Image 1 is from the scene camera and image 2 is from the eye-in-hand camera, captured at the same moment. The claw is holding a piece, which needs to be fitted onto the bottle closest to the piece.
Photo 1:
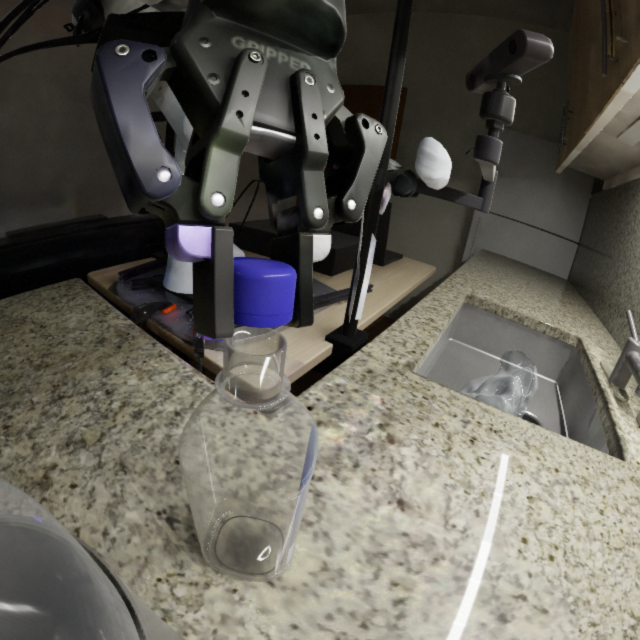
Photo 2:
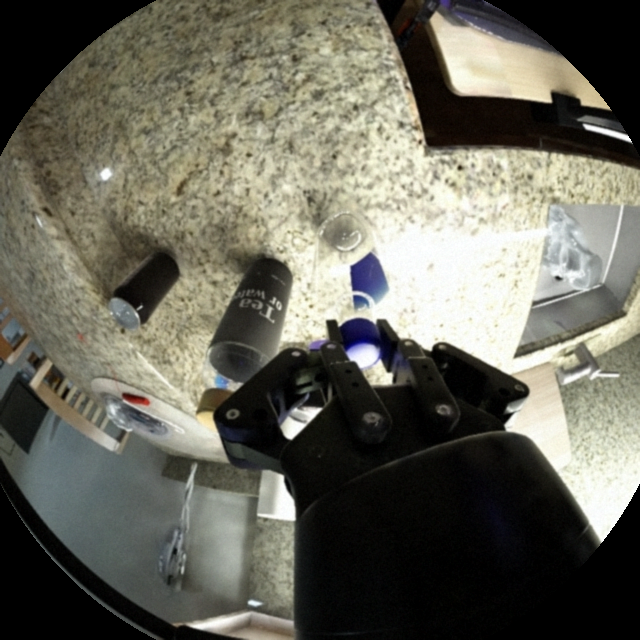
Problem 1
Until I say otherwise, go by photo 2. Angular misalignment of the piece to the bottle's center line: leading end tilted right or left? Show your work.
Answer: Leading end at (356, 335)
10 mm back along its center line: (359, 345)
If it were straight, that would be at (357, 346)
The difference has a component of 1.5 px right
At about 1.54 px/mm, that's 1.5 / 1.54 = 1.0 mm
Its tail end leans asin(1.0 / 10) = 6° that way, so its leading end points left
So: left
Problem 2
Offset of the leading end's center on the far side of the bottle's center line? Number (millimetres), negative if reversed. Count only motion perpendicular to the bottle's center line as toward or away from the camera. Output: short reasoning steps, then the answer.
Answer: Photo 2: leading end at (356, 335), bottle at (356, 327)
Photo 1: leading end at (253, 313), bottle at (255, 340)
Let g be the gap along the axis, d the offset away from photo 2's camera, and s the offset to the right in photo 2
s ≈ -0.2 mm
In photo 2 it looks 5.7 mm out along the axis: 0.69 g + 0.73 d = 5.7
In photo 1 it looks 10.0 mm out along the axis: 0.87 g - 0.37 d + 0.33 s = 10.0
Solving: g = 10.6 mm, d = -2.2 mm
So: -2.2
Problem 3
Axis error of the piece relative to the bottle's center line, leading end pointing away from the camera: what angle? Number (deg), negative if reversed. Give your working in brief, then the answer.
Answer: If it were straight, the piece would be seen about 45° from end-on
It's seen about 41° from end-on
Its tail end leans 45 - 41 = 4° toward the camera, so its leading end points away from the camera
So: +4
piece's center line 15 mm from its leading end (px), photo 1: (257, 275)
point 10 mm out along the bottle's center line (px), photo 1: (257, 317)
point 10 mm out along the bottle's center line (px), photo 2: (357, 337)
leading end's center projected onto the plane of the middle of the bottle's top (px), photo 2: (355, 324)
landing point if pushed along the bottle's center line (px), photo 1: (251, 338)
